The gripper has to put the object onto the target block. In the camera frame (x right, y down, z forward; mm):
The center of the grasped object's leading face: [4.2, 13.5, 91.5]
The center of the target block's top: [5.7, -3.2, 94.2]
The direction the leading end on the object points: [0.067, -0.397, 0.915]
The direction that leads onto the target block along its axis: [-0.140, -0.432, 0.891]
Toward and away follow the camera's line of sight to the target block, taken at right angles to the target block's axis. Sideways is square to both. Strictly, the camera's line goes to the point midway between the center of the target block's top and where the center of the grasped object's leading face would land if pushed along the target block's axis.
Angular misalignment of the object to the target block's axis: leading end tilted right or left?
Right
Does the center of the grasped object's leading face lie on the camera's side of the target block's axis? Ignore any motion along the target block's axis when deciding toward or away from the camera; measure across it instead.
No
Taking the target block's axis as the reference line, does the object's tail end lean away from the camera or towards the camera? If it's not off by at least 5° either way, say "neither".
Towards
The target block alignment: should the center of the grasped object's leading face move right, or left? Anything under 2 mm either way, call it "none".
Right
